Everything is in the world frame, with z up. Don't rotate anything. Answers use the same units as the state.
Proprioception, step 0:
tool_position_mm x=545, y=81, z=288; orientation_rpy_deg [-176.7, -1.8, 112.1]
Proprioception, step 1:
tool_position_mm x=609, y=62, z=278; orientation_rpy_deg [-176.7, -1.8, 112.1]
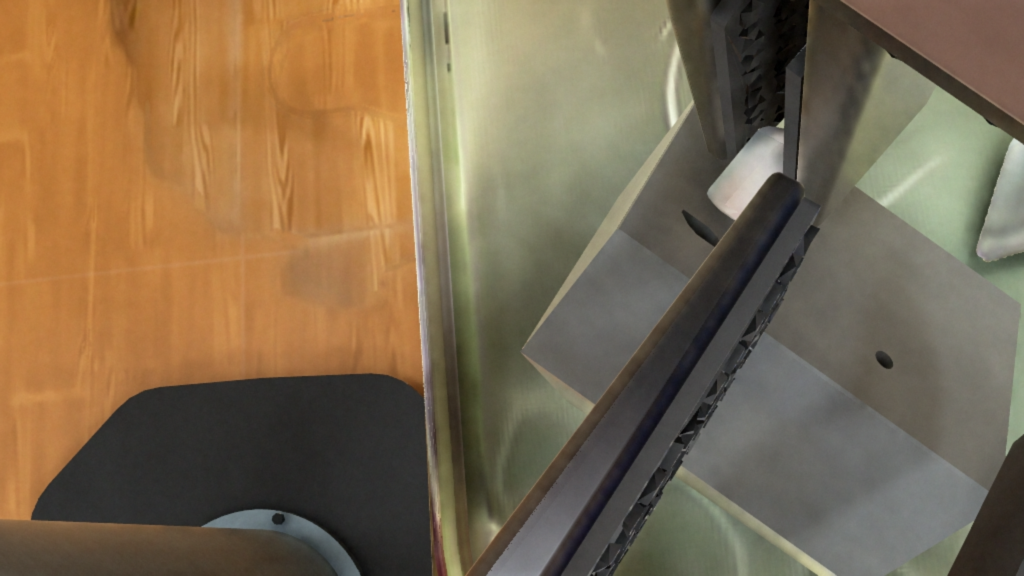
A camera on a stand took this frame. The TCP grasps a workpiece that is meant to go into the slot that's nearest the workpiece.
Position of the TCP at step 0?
x=545, y=81, z=288
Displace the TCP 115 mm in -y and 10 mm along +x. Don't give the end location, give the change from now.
x=10, y=-115, z=0
